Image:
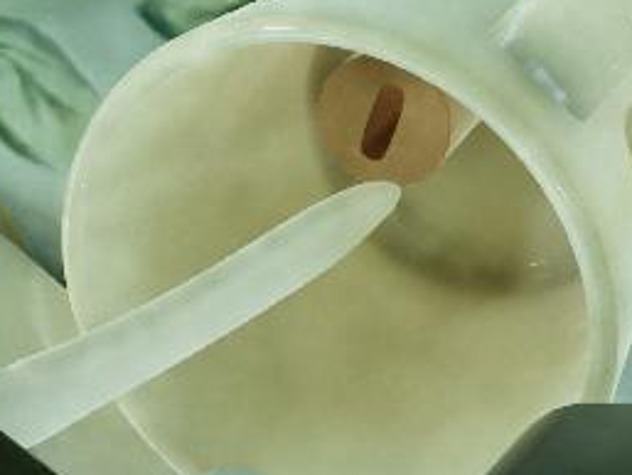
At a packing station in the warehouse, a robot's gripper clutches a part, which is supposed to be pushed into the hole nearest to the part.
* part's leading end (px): (395, 193)
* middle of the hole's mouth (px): (382, 123)
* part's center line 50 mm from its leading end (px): (243, 281)
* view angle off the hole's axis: 27 degrees
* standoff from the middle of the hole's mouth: 8.7 mm
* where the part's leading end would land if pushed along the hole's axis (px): (412, 174)
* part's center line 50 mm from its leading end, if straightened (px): (263, 336)
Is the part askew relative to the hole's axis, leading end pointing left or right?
right
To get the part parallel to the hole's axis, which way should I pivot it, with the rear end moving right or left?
right
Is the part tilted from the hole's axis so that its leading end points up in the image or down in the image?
down
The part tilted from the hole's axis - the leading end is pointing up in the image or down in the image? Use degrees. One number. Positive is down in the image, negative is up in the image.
8
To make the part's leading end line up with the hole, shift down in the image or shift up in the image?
up
